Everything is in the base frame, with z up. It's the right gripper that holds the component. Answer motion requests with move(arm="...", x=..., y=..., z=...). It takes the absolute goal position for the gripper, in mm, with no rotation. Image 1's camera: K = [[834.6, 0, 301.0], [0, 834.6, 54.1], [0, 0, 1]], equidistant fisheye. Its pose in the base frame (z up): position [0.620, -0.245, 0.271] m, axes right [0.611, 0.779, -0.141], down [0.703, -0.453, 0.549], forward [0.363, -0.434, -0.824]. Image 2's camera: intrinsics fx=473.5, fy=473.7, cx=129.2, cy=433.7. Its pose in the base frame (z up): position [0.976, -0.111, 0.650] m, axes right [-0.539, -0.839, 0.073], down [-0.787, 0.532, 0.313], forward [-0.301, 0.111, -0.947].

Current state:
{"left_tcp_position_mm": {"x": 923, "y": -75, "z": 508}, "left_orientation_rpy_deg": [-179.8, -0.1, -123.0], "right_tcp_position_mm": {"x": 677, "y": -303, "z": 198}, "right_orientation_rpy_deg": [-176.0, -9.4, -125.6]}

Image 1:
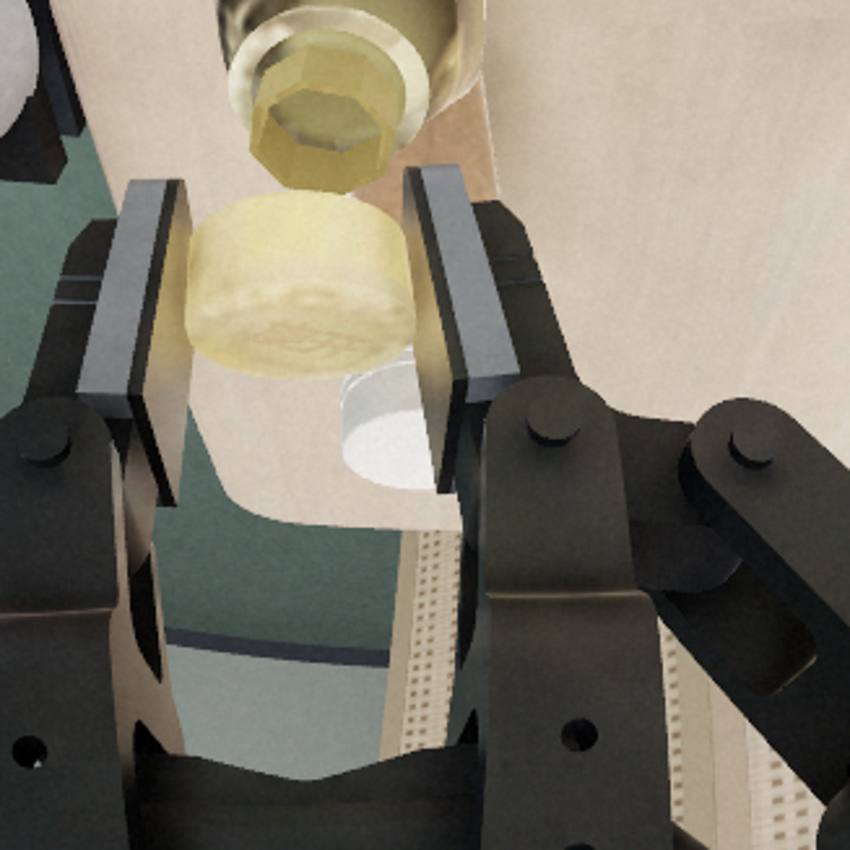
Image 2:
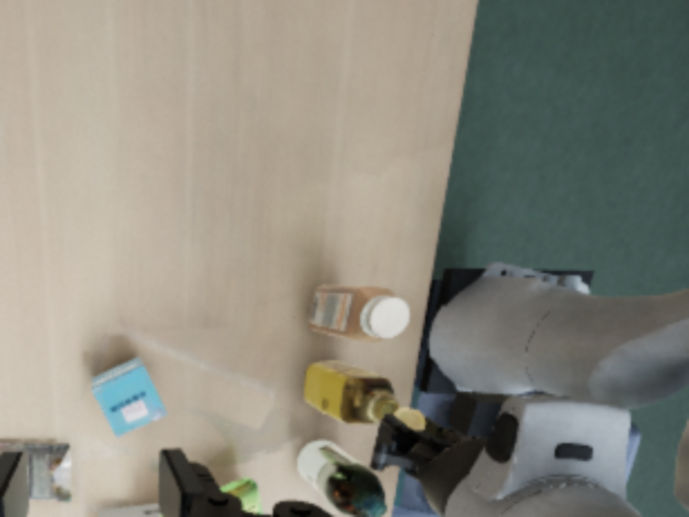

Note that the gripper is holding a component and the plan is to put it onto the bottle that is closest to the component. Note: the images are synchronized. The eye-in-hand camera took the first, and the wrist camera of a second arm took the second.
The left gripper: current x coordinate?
923 mm
